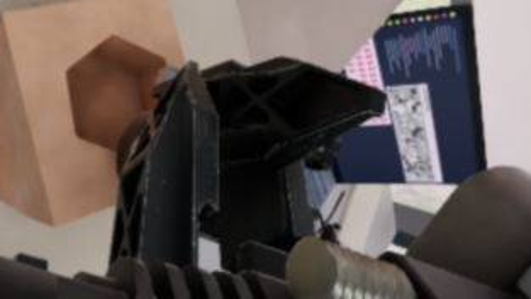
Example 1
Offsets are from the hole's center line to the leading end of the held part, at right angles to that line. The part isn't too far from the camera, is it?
Yes, it is.
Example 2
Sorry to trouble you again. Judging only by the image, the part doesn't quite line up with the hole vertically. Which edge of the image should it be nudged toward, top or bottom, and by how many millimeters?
Top, 33.8 mm
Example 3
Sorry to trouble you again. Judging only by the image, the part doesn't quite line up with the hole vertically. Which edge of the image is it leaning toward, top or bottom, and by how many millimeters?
Bottom, 33.8 mm
